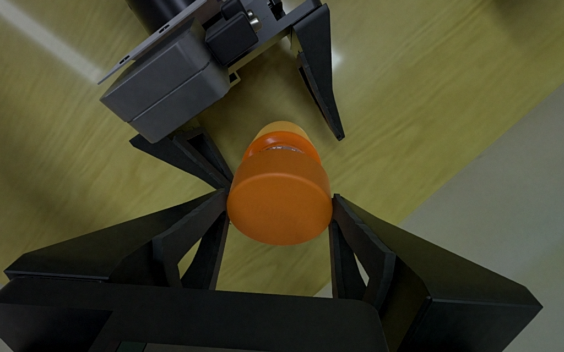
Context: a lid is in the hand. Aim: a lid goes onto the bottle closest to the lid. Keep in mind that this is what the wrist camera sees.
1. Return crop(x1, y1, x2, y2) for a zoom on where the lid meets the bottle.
crop(200, 120, 360, 280)
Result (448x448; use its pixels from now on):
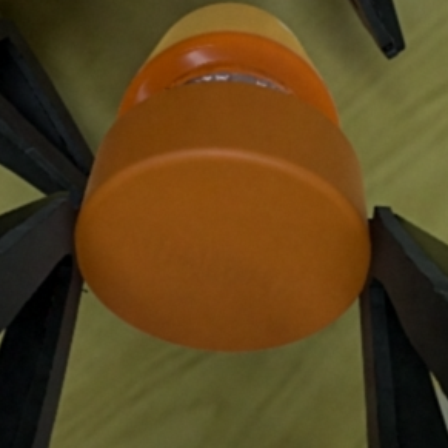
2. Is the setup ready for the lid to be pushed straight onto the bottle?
No. Tilt the lid's back end 2 deg to the right and 23 deg toward the viewer, pivoting on its leading end. Then slide it straight on.
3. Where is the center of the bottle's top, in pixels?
(225, 173)
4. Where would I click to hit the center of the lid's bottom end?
(227, 192)
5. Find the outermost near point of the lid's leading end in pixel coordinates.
(228, 79)
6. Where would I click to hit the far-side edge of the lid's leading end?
(226, 280)
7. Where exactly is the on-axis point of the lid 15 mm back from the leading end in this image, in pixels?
(222, 251)
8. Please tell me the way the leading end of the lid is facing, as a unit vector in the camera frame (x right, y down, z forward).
[0.06, -0.64, 0.77]
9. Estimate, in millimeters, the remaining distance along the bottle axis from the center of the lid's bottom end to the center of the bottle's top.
10.5 mm
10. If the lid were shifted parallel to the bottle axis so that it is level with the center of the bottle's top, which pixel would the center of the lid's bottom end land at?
(227, 174)
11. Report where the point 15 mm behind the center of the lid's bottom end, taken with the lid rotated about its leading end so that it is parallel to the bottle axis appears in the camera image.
(226, 222)
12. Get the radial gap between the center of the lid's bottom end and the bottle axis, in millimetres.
0.4 mm
